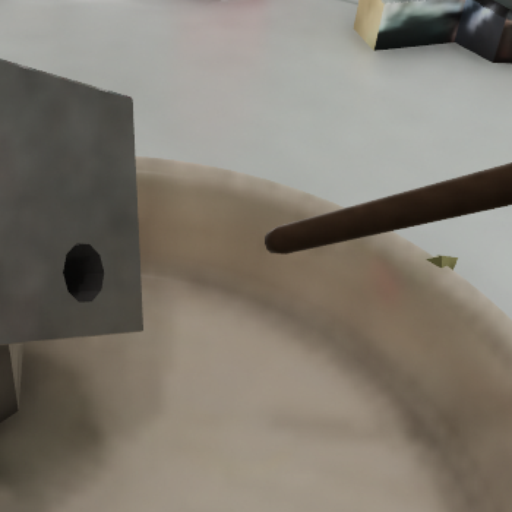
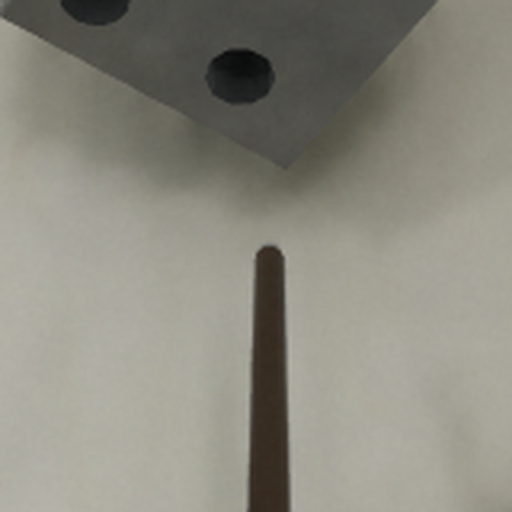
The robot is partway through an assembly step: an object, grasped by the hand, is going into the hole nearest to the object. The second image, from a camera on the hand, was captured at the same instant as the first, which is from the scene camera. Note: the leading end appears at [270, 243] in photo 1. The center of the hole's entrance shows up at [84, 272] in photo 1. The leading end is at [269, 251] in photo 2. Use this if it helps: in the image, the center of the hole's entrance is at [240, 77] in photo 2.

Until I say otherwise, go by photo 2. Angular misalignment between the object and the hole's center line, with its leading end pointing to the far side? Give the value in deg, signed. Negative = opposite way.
7.5

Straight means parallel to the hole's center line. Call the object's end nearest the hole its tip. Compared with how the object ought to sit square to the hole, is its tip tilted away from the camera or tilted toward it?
Away from the camera

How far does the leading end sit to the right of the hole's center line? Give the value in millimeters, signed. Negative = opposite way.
4.7
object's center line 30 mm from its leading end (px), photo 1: [475, 192]
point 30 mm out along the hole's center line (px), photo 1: [241, 258]
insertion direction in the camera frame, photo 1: [-0.83, 0.09, 0.55]
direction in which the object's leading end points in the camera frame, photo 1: [-0.78, 0.20, 0.59]
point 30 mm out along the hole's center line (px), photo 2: [234, 234]
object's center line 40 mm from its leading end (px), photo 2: [269, 460]
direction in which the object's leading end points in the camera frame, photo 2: [-0.02, -0.79, 0.61]
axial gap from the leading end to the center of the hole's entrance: 32.5 mm
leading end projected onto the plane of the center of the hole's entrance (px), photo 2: [273, 80]
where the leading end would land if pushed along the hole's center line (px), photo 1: [100, 259]
